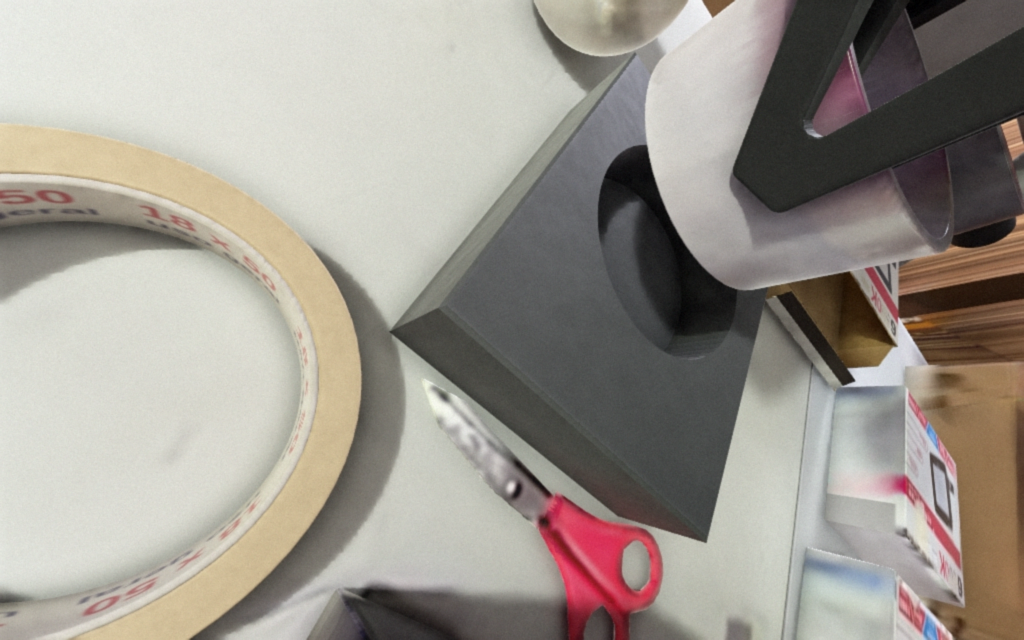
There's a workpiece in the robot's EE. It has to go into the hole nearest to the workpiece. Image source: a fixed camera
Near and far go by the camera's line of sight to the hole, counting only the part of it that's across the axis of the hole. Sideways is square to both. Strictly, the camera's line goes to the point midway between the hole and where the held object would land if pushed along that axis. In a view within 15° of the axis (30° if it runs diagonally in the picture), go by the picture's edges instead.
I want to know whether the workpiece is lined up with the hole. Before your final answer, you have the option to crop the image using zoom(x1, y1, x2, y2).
zoom(480, 0, 990, 510)
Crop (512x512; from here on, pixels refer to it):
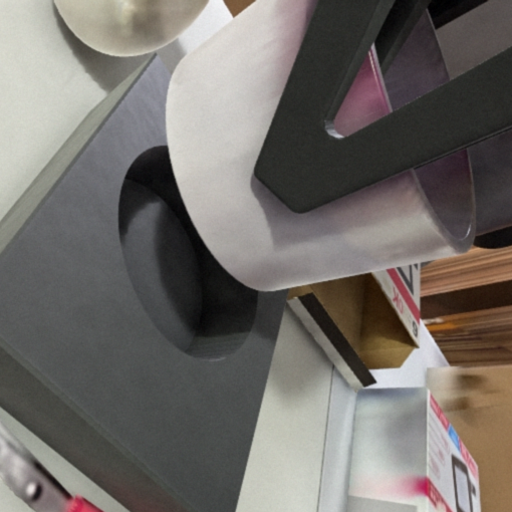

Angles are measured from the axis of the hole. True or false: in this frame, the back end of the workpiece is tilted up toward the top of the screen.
False

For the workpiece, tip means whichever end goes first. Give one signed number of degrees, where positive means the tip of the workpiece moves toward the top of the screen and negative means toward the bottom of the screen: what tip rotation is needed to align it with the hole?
-2

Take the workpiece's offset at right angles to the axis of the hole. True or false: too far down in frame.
False

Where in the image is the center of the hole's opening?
[197, 250]

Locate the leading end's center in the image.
[244, 171]

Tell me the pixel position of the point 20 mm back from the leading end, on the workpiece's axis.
[314, 139]

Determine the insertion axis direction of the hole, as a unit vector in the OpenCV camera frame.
[-0.55, 0.17, 0.82]

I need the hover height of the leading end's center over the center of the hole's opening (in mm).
22.3

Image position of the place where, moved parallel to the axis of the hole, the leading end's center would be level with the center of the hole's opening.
[185, 200]

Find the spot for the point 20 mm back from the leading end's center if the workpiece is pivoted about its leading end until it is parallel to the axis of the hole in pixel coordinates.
[314, 137]
